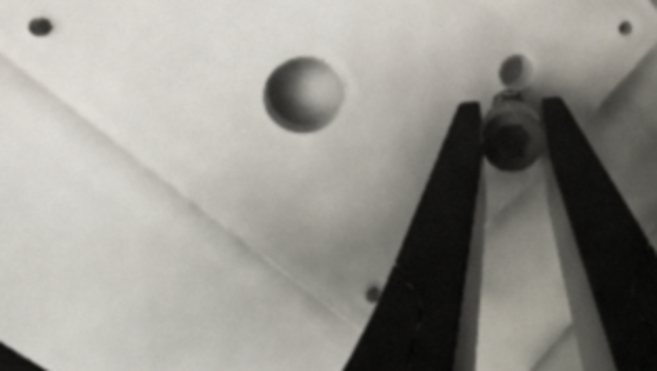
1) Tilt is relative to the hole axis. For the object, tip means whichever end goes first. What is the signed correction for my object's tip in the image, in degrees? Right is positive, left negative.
-15°
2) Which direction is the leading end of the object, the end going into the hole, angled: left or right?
right
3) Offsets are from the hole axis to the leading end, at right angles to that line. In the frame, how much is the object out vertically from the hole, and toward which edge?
7.4 mm, toward the bottom edge
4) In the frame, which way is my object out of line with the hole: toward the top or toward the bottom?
bottom
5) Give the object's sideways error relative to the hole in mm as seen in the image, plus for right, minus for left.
-3.2 mm
